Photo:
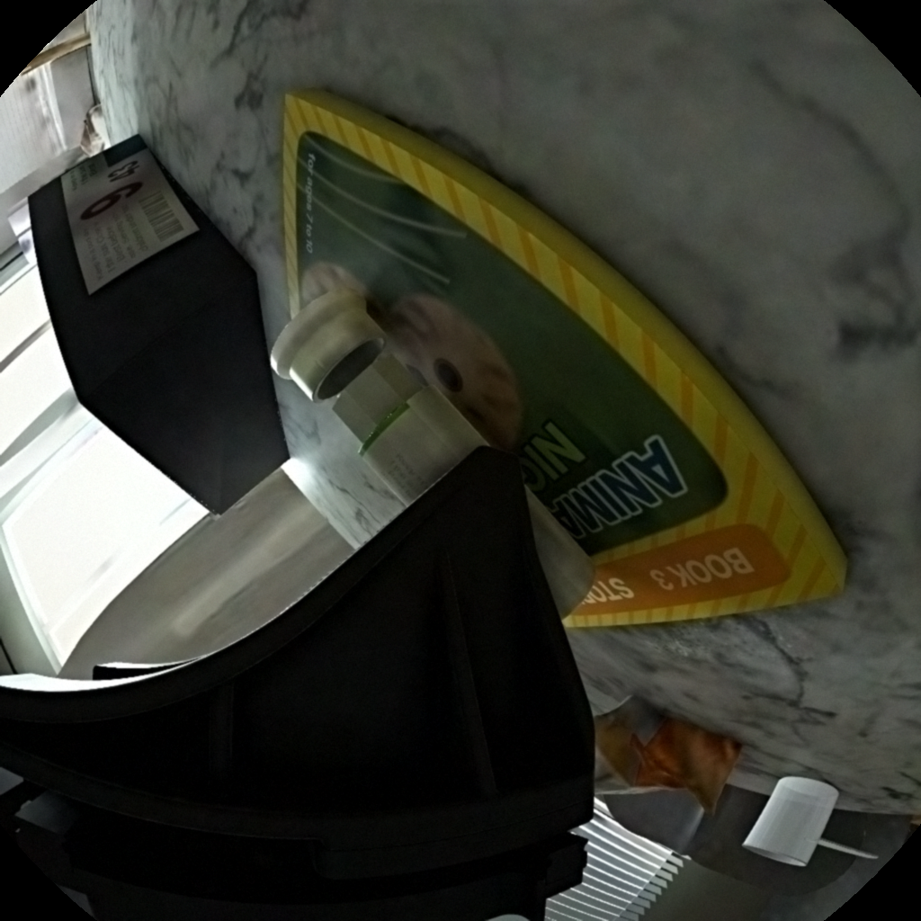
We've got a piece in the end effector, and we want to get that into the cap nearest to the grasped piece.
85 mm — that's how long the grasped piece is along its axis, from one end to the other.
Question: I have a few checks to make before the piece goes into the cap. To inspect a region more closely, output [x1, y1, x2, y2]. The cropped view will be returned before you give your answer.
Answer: [230, 300, 470, 540]
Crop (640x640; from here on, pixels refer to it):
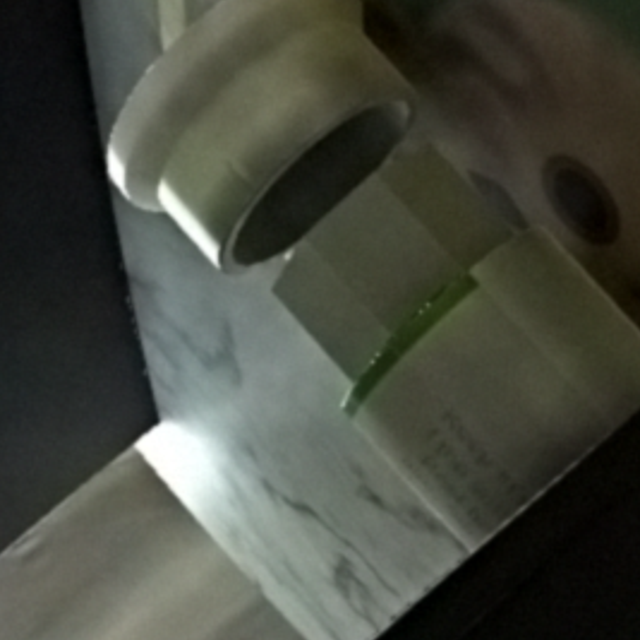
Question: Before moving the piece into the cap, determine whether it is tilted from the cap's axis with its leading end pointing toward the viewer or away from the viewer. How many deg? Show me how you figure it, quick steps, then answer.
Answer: If it were straight, the piece would be seen about 76° from end-on
It's seen about 76° from end-on
Its rear end leans 76 - 76 = 0°
Final answer: 0 degrees
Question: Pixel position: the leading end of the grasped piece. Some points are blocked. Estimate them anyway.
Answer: (357, 223)
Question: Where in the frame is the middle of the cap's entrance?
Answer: (321, 184)
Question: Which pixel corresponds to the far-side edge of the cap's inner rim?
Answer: (341, 206)
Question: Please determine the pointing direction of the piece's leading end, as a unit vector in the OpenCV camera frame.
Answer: [-0.67, -0.74, -0.05]
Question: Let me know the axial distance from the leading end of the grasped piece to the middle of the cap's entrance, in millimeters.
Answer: 6.4
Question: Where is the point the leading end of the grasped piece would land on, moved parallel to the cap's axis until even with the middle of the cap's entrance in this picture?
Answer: (318, 181)
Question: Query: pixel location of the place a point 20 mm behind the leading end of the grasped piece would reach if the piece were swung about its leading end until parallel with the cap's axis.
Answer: (482, 360)
